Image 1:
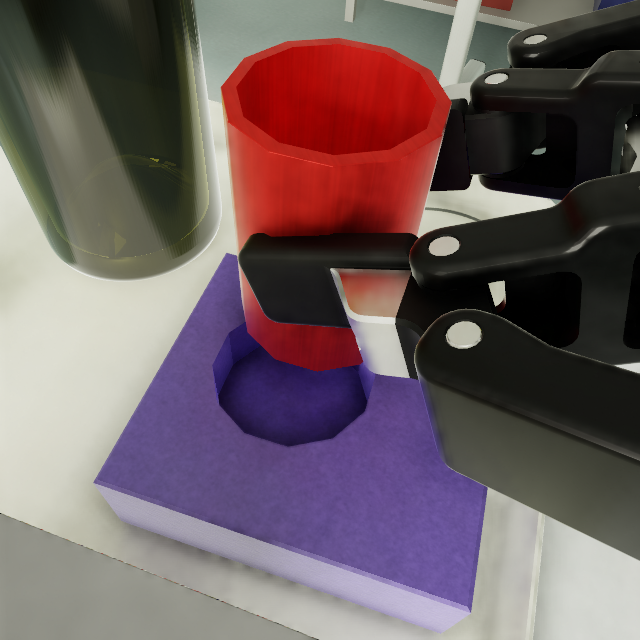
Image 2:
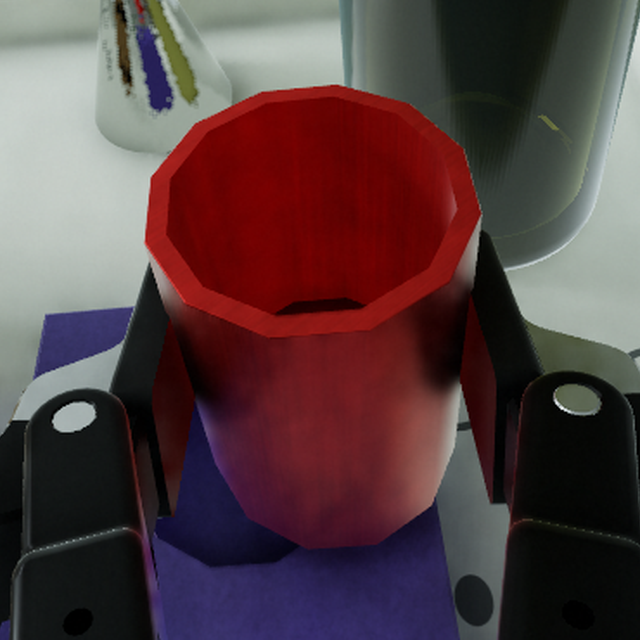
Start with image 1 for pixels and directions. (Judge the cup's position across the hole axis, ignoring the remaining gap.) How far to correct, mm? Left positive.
6.6 mm

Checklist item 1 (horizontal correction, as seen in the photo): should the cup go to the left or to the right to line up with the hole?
Left

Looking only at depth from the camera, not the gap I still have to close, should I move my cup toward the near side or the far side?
Toward the near side.
